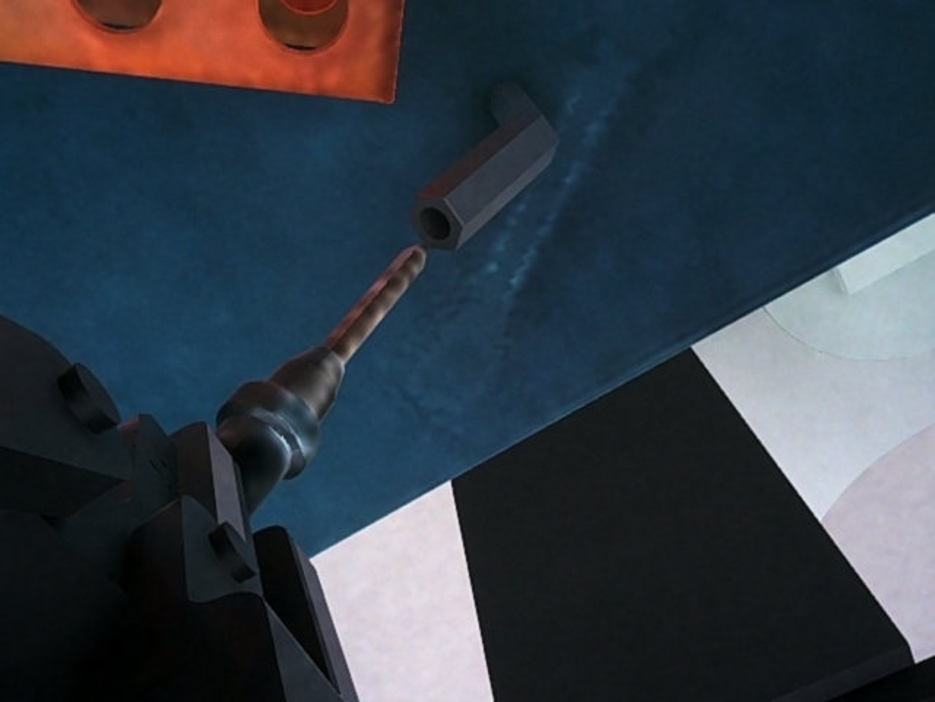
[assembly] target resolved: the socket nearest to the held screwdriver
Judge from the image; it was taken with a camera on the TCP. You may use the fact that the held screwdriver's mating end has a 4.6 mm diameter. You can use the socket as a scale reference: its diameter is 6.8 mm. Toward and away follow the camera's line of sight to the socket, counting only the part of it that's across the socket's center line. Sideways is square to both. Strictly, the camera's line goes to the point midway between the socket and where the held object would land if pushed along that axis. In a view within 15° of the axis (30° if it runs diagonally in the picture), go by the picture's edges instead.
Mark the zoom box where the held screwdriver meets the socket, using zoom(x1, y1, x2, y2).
zoom(280, 140, 560, 420)
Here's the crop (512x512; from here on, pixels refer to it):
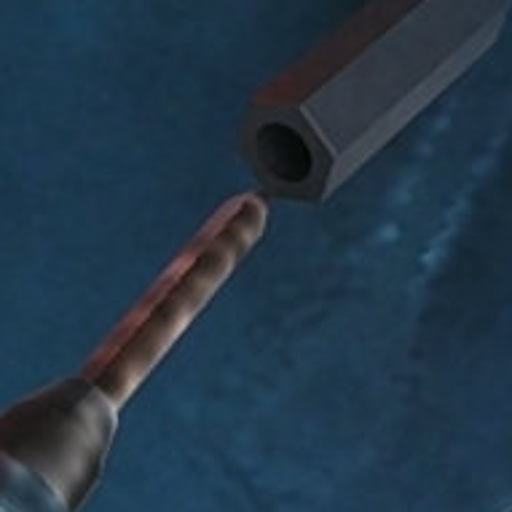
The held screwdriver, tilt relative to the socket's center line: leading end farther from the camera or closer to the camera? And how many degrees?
7° farther
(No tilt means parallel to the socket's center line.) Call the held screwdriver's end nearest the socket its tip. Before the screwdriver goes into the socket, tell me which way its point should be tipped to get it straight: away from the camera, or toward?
Toward
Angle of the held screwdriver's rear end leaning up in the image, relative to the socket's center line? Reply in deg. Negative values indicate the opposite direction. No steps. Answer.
-5
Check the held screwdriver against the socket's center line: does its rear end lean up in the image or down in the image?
Down
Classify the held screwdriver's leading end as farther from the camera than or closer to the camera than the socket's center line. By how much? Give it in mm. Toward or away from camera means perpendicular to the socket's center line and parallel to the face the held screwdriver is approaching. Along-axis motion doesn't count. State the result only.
4 mm closer
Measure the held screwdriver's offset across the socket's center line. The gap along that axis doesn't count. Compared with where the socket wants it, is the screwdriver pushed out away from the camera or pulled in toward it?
Pulled in
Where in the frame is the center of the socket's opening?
(283, 153)
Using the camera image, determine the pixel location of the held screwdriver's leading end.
(259, 198)
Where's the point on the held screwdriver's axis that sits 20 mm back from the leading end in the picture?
(162, 313)
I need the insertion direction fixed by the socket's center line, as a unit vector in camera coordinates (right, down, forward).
[0.52, -0.55, 0.66]
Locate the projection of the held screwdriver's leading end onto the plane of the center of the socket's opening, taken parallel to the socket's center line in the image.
(318, 145)
